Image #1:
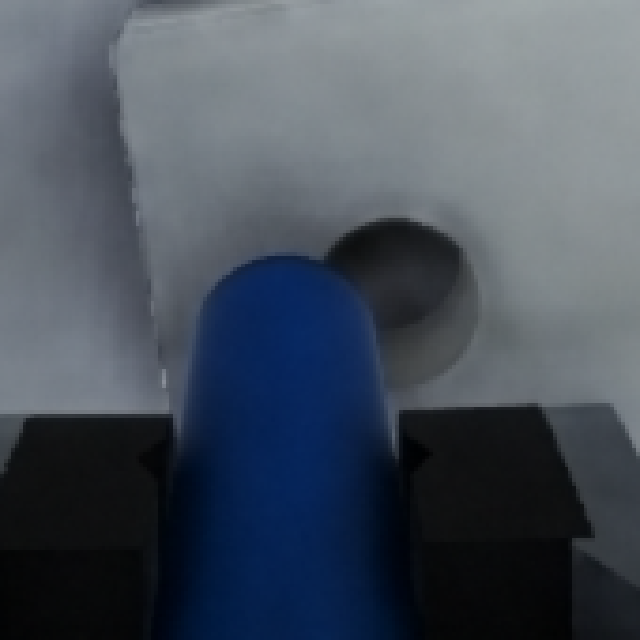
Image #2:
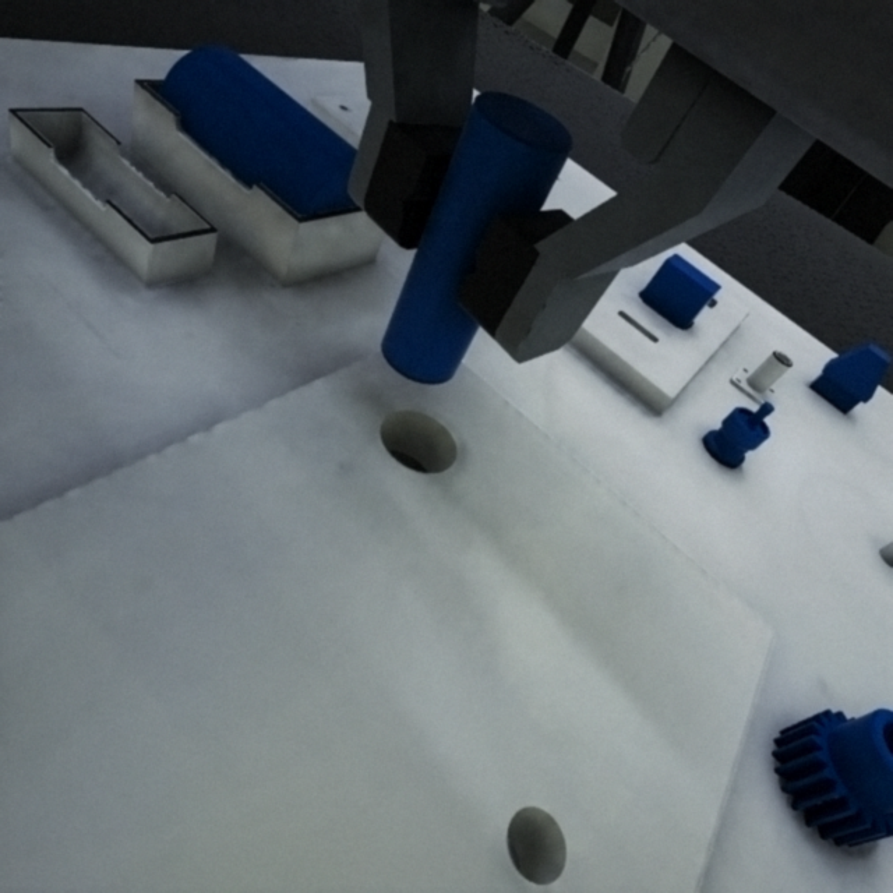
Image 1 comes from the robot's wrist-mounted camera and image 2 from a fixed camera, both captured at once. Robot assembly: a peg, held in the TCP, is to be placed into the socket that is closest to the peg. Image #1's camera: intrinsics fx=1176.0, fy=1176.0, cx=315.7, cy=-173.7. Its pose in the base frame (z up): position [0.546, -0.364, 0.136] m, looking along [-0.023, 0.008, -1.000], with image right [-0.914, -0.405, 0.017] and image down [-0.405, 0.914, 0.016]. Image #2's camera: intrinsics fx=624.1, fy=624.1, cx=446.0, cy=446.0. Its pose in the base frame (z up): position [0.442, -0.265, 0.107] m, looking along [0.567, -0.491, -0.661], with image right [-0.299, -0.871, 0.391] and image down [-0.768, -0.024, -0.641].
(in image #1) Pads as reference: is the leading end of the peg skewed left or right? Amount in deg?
left, 1°
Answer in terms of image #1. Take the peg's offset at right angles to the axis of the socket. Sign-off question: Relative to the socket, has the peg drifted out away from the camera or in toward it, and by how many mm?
In toward the camera, 3.4 mm
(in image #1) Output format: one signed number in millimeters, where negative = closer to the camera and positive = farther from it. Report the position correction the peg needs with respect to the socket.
3.4
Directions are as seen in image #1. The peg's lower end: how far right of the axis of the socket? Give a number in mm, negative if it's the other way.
-10.5
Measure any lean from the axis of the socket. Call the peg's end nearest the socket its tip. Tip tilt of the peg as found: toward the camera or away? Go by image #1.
As found, the tip is tilted 4° toward the camera.
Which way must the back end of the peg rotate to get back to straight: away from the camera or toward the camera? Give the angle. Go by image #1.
Toward the camera, 4°
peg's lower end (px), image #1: [284, 340]
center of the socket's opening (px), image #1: [394, 304]
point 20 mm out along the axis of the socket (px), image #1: [415, 407]
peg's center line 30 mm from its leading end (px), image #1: [285, 589]
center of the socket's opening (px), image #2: [419, 440]
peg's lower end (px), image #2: [418, 356]
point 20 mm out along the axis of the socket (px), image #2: [458, 370]
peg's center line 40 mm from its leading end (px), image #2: [501, 173]
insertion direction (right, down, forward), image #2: [-0.39, 0.64, 0.66]
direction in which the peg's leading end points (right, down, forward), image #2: [-0.35, 0.61, 0.71]
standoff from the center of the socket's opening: 13.0 mm
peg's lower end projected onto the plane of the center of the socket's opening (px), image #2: [397, 401]
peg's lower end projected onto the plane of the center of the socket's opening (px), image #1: [285, 280]
